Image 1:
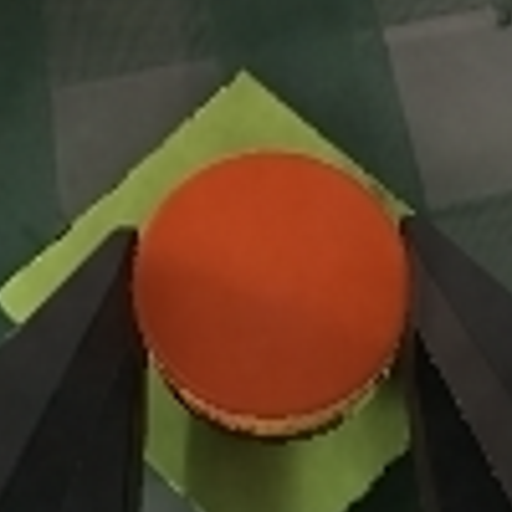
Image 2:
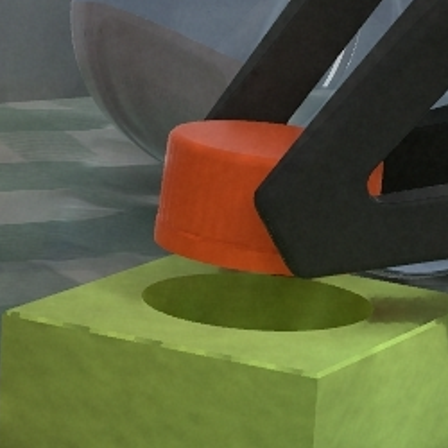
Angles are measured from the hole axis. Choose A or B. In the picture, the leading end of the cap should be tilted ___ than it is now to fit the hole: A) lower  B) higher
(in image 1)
A
